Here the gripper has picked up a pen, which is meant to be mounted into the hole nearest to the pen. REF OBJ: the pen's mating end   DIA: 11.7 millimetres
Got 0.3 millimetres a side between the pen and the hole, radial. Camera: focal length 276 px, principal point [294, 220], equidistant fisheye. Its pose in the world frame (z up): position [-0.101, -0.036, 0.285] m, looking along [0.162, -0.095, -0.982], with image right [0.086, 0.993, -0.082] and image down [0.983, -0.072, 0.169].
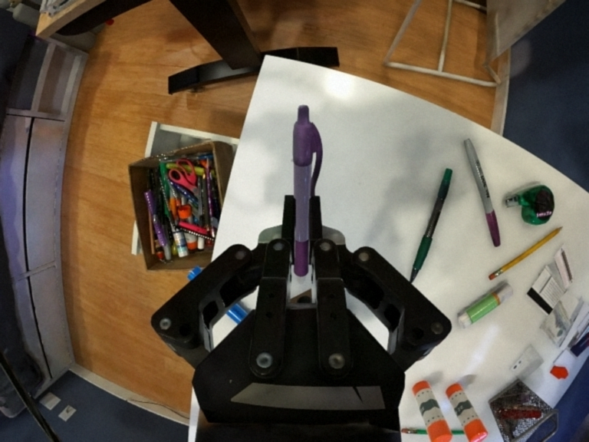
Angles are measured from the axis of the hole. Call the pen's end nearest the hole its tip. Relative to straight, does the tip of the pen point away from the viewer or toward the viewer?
away
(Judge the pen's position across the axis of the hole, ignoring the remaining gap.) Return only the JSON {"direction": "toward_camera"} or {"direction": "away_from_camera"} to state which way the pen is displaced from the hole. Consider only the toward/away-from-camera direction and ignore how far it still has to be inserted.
{"direction": "toward_camera"}
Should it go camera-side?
No.
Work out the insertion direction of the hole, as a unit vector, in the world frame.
[0.91, 0.00, -0.42]
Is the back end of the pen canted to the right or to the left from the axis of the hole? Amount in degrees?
5 deg right
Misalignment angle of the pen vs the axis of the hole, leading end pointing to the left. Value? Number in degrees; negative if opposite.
5
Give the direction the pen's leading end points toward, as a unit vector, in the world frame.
[0.84, -0.11, -0.53]
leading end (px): [300, 282]
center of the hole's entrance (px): [304, 301]
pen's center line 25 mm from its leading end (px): [301, 263]
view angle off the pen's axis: 36 deg
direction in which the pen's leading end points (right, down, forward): [0.01, 0.75, 0.67]
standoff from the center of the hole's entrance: 28.5 mm
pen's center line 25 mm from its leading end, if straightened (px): [297, 260]
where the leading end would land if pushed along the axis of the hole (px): [303, 303]
